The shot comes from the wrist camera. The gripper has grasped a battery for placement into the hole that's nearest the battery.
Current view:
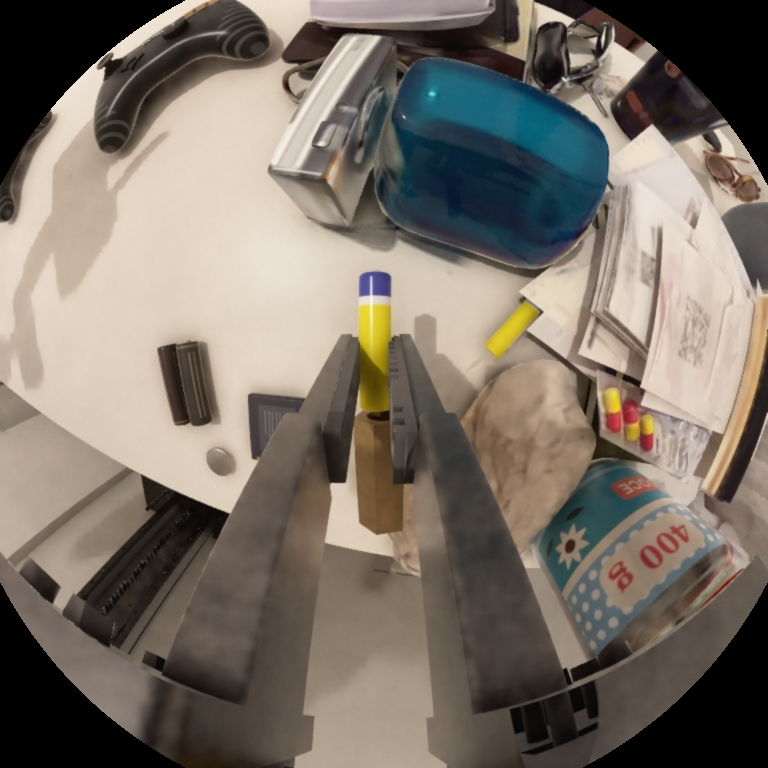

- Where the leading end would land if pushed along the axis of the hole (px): (375, 419)
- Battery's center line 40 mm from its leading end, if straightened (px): (373, 282)
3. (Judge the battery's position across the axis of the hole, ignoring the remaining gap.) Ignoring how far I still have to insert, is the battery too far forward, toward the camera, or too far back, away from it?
It's too far forward.
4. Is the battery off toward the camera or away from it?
toward
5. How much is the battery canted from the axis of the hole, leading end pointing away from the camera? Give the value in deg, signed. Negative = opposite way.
-4
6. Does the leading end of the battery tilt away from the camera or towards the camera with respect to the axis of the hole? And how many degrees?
Towards, 4°
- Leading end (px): (375, 409)
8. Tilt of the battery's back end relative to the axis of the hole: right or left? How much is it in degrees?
Right, 1°
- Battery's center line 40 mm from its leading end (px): (375, 283)
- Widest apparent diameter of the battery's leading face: 32 px
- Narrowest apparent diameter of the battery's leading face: 7 px
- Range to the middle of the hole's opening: 10.0 cm
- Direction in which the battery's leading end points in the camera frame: [0.00, 0.99, 0.15]
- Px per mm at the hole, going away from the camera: 1.0
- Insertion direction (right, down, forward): [0.01, 0.98, 0.22]
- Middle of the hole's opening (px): (382, 415)
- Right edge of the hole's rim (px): (398, 415)
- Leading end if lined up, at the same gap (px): (382, 405)
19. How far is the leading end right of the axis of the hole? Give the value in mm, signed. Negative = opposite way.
-2.4
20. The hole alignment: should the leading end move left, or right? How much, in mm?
Right, 2.4 mm
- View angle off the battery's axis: 77°
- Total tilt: 4°
